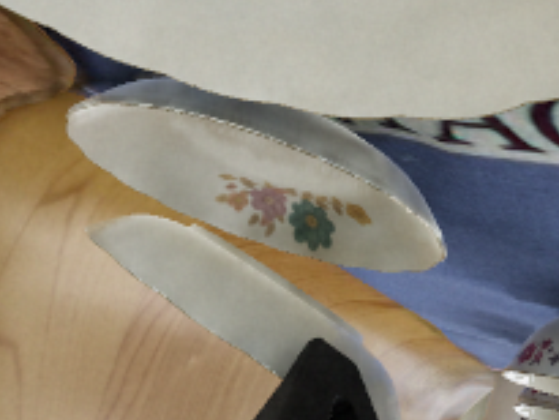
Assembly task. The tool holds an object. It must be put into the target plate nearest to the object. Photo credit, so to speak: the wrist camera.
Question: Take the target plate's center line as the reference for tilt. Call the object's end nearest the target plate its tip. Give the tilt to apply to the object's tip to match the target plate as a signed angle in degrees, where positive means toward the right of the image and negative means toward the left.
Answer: -15°
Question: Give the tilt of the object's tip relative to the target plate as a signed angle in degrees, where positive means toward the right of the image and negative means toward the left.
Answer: +15°
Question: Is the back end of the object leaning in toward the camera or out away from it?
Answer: away
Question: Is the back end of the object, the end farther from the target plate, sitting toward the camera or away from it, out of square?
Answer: Away from it
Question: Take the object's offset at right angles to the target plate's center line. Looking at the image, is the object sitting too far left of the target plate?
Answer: No
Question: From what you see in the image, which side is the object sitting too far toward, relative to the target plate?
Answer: The right
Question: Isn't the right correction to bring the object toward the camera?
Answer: Yes
